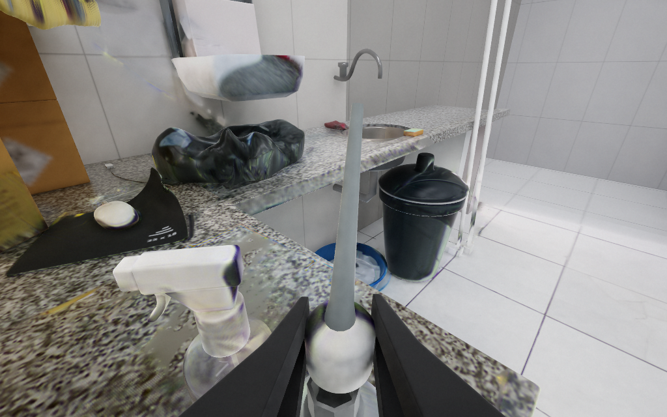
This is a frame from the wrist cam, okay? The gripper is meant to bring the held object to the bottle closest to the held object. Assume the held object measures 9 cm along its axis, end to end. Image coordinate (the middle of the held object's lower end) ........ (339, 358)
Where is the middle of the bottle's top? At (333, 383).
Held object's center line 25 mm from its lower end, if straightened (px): (340, 310)
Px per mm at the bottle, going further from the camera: 2.7
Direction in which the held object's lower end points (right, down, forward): [0.00, 0.86, 0.50]
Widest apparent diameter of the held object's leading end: 66 px
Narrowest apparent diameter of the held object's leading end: 63 px
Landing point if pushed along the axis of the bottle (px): (339, 369)
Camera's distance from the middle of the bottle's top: 12.5 cm
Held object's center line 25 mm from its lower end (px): (340, 314)
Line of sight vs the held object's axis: 32°

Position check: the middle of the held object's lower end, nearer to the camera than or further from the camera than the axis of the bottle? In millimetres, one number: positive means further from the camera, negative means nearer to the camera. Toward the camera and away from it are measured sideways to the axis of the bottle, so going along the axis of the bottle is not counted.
5.4

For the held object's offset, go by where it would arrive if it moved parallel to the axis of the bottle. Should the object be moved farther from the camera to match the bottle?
No

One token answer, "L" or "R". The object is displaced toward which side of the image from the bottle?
R

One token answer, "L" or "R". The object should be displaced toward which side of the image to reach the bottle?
L

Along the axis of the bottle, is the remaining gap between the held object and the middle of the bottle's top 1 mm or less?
No

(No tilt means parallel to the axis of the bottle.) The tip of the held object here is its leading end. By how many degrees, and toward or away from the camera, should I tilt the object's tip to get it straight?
4 degrees, toward the camera.

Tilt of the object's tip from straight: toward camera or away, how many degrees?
Away, 4°
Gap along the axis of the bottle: 6.4 mm
